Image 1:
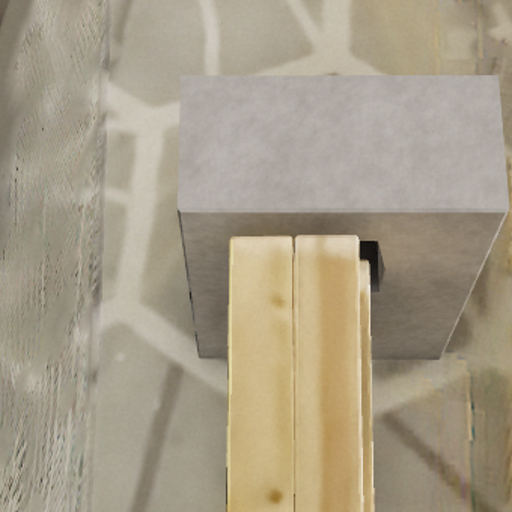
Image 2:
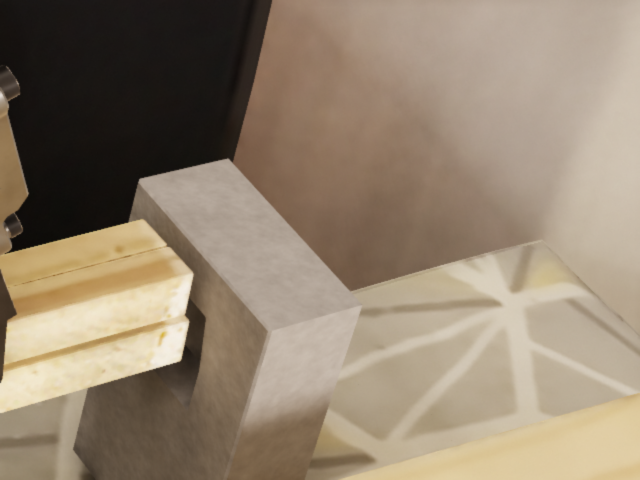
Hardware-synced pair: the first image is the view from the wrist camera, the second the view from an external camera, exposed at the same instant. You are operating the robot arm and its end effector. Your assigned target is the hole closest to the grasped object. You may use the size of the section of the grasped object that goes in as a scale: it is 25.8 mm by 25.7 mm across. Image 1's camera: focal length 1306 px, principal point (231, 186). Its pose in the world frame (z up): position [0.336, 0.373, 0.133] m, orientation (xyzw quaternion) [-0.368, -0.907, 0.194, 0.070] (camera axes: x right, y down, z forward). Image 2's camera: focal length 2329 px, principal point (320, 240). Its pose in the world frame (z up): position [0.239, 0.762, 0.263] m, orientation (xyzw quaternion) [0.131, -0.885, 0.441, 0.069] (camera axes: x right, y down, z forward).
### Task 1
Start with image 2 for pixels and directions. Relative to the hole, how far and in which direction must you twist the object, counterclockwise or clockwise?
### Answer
Twist it 3° clockwise.

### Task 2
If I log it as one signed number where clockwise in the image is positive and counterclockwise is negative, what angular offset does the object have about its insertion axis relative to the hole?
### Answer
-3°

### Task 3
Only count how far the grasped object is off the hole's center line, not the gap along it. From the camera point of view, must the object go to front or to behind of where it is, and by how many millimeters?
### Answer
To behind, 7.6 mm

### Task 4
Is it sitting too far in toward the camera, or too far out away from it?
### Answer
Too far in toward the camera

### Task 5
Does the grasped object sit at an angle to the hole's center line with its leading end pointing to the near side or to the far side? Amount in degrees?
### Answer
near side, 1°

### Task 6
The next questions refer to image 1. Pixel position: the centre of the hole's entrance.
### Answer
(312, 267)

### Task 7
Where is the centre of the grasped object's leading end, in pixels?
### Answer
(301, 258)

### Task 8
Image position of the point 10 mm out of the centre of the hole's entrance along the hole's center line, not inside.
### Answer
(313, 315)

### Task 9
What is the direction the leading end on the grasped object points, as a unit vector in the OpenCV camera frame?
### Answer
[0.01, -0.92, 0.39]

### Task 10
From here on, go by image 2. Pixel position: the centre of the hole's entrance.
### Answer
(168, 331)

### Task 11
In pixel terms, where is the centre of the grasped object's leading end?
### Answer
(163, 288)

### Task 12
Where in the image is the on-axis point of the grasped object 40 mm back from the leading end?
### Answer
(22, 327)

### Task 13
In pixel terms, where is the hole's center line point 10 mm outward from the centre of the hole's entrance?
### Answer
(135, 340)

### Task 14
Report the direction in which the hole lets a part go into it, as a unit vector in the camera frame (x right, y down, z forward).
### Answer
[0.79, -0.21, 0.58]

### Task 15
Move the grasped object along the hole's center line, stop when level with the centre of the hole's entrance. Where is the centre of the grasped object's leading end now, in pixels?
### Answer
(172, 286)

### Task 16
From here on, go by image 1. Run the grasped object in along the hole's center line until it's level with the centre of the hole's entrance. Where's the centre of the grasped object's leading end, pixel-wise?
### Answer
(301, 244)
